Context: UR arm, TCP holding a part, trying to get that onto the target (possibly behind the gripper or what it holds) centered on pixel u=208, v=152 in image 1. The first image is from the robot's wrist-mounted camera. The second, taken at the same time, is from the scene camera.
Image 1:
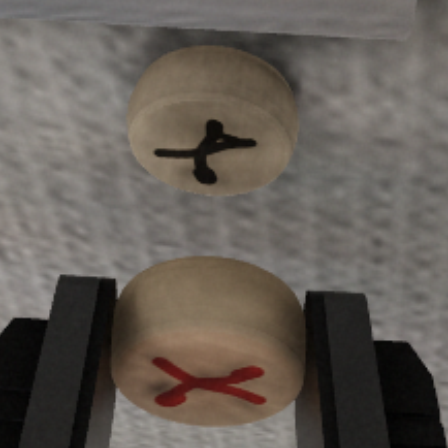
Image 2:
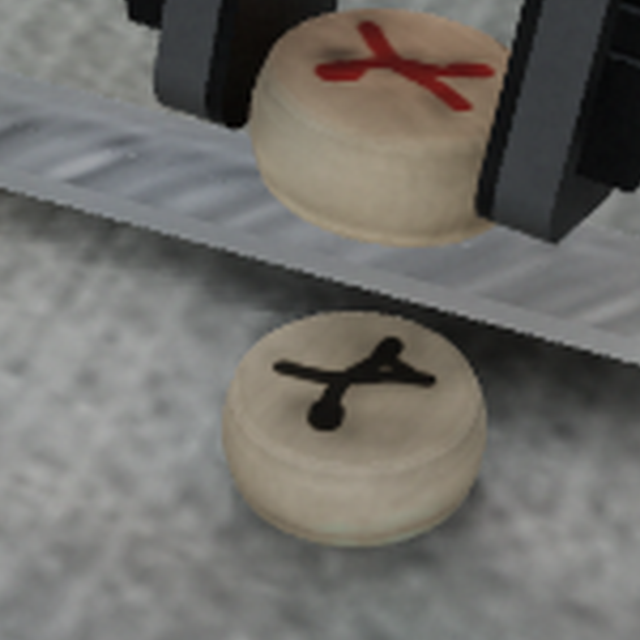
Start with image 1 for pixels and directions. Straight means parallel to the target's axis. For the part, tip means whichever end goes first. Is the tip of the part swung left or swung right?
It's swung left.
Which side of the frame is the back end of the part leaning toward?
Right
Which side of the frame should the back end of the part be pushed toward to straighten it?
Left
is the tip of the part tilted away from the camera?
yes
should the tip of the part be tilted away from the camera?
no
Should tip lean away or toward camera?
toward
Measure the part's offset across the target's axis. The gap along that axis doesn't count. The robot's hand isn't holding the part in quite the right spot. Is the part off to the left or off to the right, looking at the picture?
It's off to the right.
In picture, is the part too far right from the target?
Yes
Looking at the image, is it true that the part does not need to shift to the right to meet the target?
Yes
